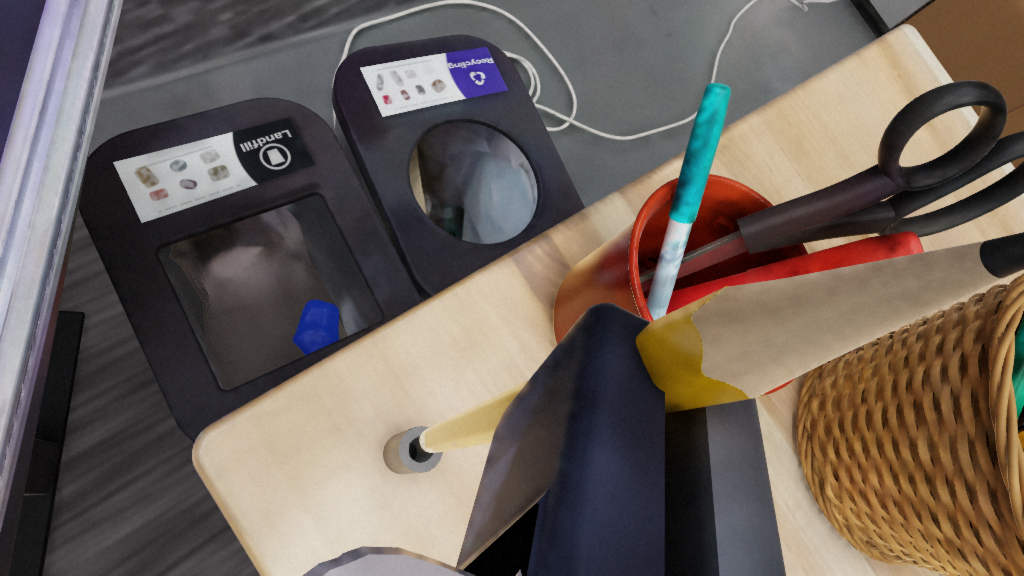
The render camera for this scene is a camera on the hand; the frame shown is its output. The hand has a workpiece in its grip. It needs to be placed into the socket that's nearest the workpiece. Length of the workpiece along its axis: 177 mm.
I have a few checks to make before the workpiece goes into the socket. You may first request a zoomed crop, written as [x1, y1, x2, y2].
[370, 390, 490, 510]
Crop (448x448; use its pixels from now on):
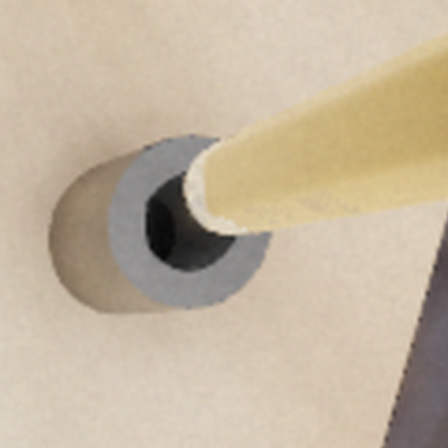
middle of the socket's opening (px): [191, 221]
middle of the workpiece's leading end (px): [230, 187]
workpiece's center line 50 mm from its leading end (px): [340, 151]
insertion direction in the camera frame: [-0.36, 0.29, 0.88]
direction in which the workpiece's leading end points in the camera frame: [-0.26, 0.28, 0.92]

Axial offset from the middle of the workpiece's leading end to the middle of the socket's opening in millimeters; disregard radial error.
Hard to tell from nearly end-on: about 29 to 53 mm. A look from the side would settle it.
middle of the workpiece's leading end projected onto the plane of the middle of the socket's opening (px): [144, 210]
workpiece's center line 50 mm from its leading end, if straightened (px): [424, 135]
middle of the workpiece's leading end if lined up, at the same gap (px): [284, 199]

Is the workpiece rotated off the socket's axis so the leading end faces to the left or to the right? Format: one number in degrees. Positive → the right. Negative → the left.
6.2

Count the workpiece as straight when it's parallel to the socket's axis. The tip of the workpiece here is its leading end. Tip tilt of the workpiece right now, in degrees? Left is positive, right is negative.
-6.2°

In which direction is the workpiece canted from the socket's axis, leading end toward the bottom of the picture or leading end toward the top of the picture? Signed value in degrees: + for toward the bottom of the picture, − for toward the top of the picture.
-1.3

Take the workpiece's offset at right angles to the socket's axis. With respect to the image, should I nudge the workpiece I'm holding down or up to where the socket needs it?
down

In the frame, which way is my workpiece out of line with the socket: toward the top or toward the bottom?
top

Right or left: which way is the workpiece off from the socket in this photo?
It's off to the left.

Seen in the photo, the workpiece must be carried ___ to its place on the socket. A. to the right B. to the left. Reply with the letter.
A
